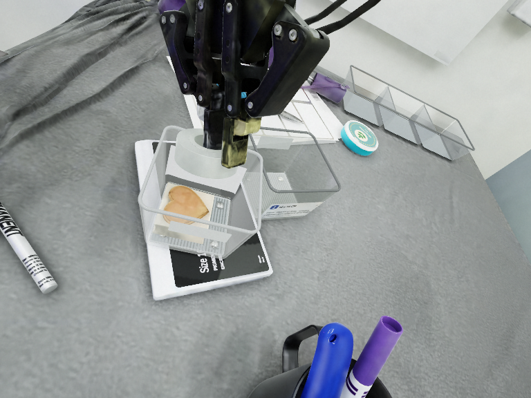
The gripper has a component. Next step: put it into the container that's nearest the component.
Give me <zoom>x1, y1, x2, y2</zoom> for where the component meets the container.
<zoom>70, 100, 290, 320</zoom>
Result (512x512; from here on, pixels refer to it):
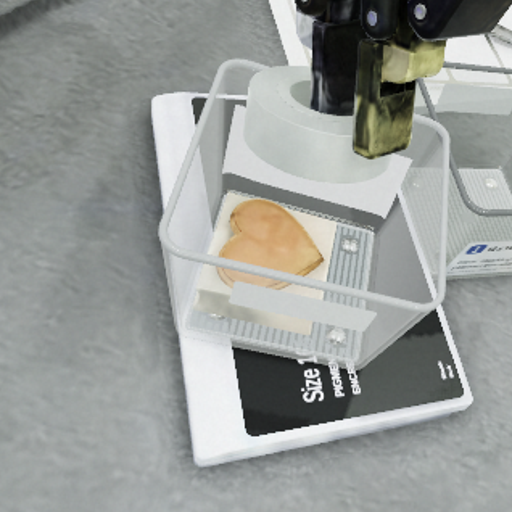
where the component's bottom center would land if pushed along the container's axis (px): [311, 164]
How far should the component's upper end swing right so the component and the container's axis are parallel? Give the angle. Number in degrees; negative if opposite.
7
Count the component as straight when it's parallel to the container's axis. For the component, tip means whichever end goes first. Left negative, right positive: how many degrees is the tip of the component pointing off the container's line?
7°
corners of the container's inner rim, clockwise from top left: [228, 56], [446, 126], [440, 308], [159, 242]
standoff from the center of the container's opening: 11.8 mm
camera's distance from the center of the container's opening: 26.0 cm
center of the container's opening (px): [327, 174]
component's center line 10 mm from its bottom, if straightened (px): [325, 125]
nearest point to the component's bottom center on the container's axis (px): [335, 154]
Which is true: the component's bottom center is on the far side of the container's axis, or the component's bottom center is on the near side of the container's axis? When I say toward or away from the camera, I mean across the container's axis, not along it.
far side
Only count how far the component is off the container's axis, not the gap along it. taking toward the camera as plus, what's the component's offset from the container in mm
-1.9 mm
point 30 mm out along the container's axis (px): [348, 120]
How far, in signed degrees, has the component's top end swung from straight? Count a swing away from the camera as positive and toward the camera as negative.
+17°
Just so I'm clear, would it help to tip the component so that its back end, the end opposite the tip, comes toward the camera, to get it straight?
Yes
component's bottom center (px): [319, 144]
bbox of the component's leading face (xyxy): [243, 109, 390, 184]
